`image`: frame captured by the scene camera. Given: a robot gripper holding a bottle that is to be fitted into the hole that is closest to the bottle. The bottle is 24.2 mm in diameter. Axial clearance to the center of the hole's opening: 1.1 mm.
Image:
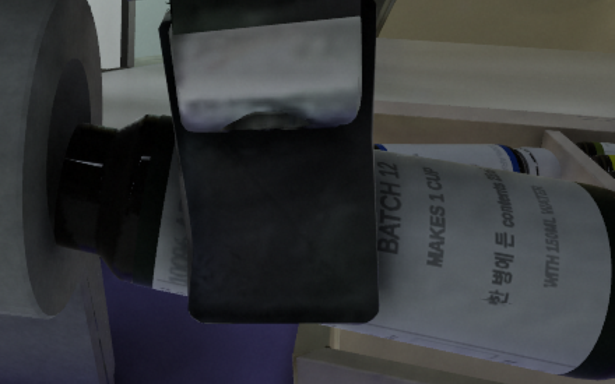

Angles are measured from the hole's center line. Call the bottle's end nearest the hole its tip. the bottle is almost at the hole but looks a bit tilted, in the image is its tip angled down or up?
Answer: its tip is angled up.
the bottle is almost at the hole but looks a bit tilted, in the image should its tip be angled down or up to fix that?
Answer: its tip should be angled down.
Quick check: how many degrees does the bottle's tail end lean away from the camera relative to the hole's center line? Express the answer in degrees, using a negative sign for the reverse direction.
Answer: 3
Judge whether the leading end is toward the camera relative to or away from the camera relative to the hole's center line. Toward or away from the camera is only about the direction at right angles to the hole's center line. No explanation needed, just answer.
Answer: Toward
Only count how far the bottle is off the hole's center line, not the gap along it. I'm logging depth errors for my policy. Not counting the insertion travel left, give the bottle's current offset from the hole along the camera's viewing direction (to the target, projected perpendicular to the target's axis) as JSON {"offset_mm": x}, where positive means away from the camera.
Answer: {"offset_mm": -3.3}
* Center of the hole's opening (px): (71, 149)
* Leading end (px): (71, 183)
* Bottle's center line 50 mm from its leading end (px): (438, 252)
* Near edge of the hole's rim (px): (47, 144)
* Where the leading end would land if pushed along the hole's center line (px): (63, 183)
